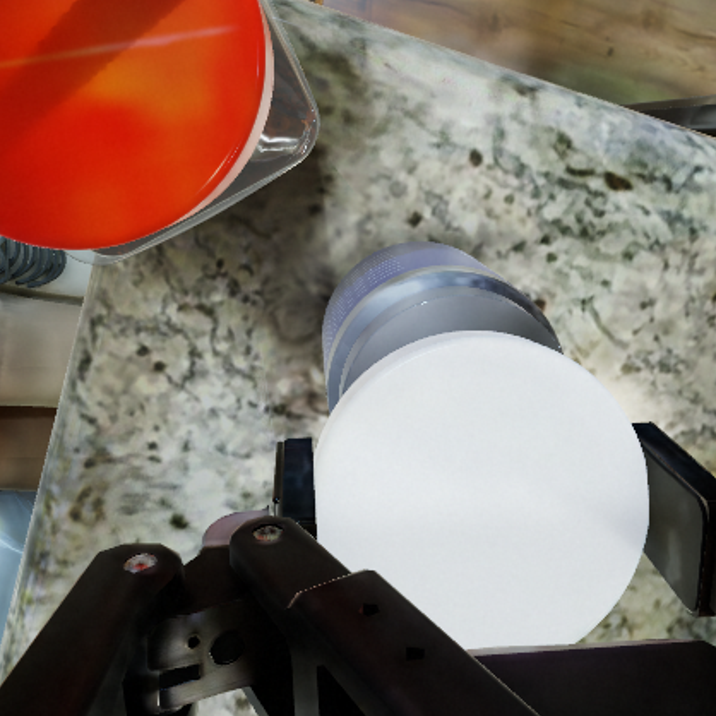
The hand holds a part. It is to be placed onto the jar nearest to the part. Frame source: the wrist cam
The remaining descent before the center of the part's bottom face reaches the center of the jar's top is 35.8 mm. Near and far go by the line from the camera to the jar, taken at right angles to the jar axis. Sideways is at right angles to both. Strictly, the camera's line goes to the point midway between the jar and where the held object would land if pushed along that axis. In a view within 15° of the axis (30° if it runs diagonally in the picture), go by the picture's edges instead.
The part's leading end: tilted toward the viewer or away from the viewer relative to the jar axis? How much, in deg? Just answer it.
Away, 10 degrees
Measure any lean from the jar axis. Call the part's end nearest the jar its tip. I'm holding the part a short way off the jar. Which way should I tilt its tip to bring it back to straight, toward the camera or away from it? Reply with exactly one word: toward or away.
toward
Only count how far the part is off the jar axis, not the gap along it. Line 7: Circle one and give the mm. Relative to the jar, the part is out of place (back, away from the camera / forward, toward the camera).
Back, away from the camera, 2.0 mm
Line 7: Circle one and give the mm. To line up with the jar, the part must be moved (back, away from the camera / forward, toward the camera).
Forward, toward the camera, 2.0 mm
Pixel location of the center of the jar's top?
(457, 409)
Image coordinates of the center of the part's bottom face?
(470, 491)
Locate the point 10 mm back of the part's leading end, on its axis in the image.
(480, 505)
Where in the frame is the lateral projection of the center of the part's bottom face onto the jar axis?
(493, 470)
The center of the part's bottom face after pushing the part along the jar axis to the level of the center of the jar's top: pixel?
(439, 427)
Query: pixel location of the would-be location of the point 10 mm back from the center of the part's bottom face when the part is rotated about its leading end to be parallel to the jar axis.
(481, 514)
